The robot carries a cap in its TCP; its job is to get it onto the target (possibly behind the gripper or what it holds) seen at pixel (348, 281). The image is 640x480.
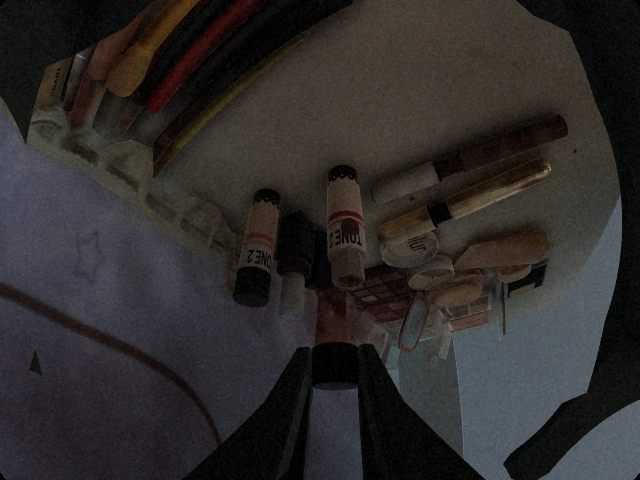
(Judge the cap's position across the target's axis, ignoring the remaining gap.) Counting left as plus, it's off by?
6 mm
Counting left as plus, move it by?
-6 mm
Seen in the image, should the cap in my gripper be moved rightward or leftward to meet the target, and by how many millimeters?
Rightward, 6 mm
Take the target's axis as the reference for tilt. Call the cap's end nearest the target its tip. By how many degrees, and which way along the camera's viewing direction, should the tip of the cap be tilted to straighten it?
6° toward the camera
